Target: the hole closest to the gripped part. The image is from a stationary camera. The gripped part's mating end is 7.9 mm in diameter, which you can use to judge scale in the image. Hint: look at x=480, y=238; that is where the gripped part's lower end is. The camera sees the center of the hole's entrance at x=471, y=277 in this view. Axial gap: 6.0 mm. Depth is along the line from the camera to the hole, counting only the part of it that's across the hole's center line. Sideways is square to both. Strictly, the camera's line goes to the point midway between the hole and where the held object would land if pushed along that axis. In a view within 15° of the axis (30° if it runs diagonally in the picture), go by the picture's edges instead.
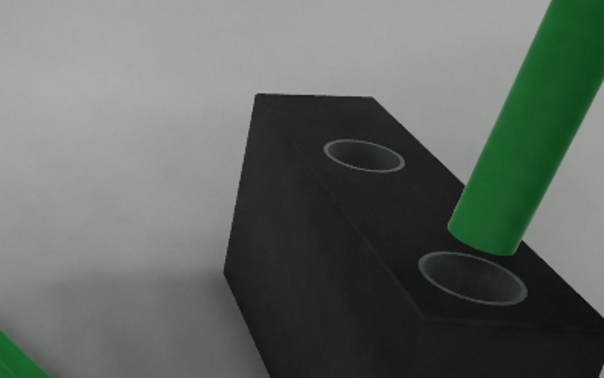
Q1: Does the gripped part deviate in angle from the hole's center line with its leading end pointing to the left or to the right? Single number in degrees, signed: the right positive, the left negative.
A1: -6
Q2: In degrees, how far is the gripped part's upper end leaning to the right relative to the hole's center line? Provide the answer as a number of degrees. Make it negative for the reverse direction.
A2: +6
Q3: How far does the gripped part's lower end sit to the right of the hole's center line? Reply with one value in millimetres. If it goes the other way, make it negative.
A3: -0.3
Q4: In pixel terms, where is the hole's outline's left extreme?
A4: x=423, y=262
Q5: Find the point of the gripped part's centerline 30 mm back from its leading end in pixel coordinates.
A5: x=586, y=23
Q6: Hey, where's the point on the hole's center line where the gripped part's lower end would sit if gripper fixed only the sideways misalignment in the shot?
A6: x=483, y=238
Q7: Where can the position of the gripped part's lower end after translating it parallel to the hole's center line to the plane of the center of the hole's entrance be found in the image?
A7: x=468, y=276
